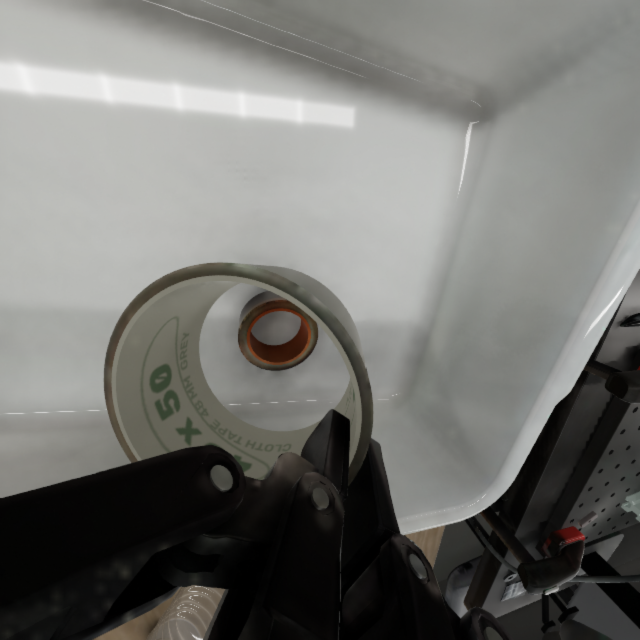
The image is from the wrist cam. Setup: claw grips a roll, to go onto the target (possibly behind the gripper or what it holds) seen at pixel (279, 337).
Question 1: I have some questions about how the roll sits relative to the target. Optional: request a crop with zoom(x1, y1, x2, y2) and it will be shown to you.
zoom(110, 220, 410, 520)
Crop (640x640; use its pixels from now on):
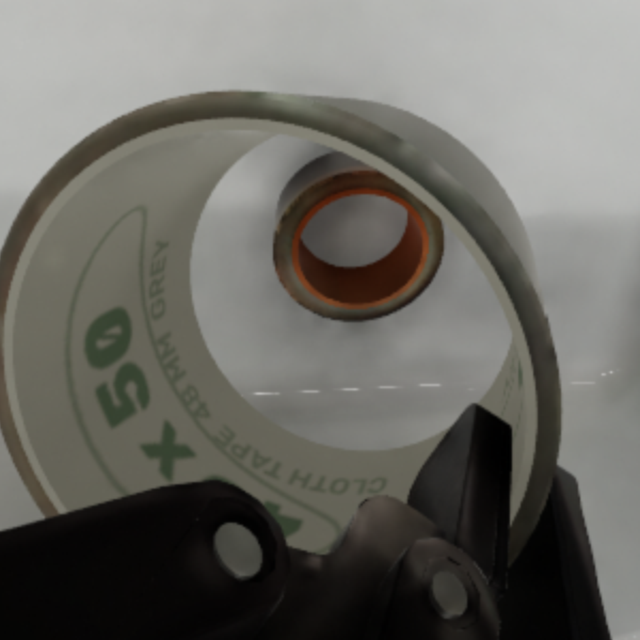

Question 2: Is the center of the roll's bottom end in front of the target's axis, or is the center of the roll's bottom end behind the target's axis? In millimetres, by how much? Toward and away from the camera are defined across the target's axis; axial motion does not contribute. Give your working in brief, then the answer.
Leading end at (349, 295), target at (362, 250)
Gap along the axis ≈ 31.5 mm
Pushed straight on, it lands at (338, 239)
Its miss has a component of 16.2 px toward the viewer
Scale that way ≈ 3.24 px/mm
Offset = 16.2 / 3.24 = 5.0 mm
Answer: In front, 5.0 mm

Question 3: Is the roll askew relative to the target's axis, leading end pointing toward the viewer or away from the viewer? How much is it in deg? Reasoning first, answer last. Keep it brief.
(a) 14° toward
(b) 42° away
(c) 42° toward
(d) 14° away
Leading end at (349, 295)
30 mm back along its center line: (303, 351)
If it were straight, that would be at (365, 378)
The difference has a component of 33.7 px toward the viewer
At about 4.69 px/mm, that's 33.7 / 4.69 = 7.2 mm
Its tail end leans asin(7.2 / 30) = 14° that way, so its leading end points away from the viewer
Answer: d

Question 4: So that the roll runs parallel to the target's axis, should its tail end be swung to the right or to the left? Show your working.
Leading end at (349, 295)
30 mm back along its center line: (303, 351)
If it were straight, that would be at (365, 378)
The difference has a component of 53.6 px to the left
At about 5.85 px/mm, that's 53.6 / 5.85 = 9.2 mm
Its tail end leans asin(9.2 / 30) = 18° that way, so its leading end points to the right
Answer: Right
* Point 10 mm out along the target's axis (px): (366, 266)
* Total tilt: 23°
